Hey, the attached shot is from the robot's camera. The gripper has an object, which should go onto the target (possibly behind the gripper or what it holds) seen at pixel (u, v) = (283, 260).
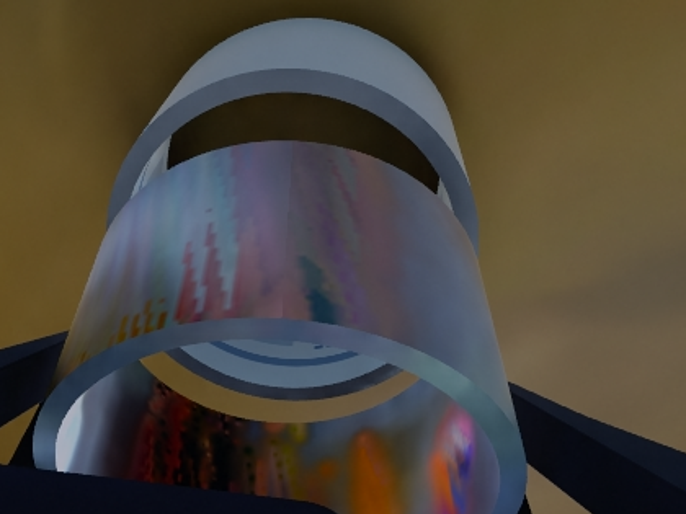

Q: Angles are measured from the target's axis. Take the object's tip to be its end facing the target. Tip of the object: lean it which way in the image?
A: Right
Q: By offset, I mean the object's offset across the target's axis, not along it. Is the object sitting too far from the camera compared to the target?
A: Yes
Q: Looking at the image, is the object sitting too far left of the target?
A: No
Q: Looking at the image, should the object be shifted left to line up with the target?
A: Yes
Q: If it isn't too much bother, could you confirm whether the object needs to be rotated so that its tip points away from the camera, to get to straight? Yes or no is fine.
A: Yes
